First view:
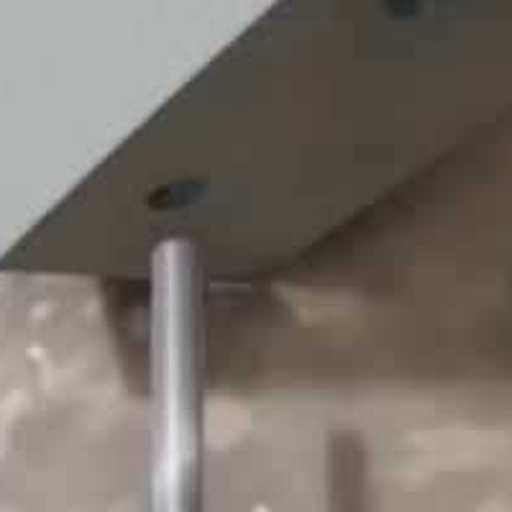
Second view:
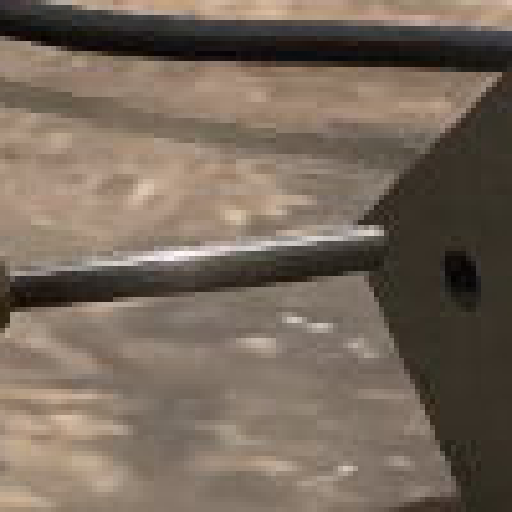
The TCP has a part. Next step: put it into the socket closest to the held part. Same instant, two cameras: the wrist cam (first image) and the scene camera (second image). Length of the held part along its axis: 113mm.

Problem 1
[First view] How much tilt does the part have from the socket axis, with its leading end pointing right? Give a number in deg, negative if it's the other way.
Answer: 14

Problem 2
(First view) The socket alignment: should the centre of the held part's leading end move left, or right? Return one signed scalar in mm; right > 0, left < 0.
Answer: 1

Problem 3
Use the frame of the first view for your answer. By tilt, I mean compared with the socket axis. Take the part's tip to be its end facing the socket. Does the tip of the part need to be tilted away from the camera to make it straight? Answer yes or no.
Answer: no

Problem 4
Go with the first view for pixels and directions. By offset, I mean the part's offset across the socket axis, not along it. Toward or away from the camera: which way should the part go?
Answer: Away from the camera
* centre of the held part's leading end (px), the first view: [175, 244]
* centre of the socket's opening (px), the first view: [176, 194]
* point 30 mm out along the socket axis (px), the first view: [257, 468]
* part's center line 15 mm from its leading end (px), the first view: [178, 391]
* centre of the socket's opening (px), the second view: [462, 279]
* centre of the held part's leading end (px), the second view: [385, 246]
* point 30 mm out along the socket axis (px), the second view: [193, 362]
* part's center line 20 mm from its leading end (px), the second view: [185, 271]
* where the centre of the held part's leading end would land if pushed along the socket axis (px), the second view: [453, 226]
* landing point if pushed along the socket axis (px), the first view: [156, 176]

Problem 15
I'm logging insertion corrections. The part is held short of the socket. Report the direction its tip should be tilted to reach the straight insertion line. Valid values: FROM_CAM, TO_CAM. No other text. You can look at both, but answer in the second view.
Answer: FROM_CAM
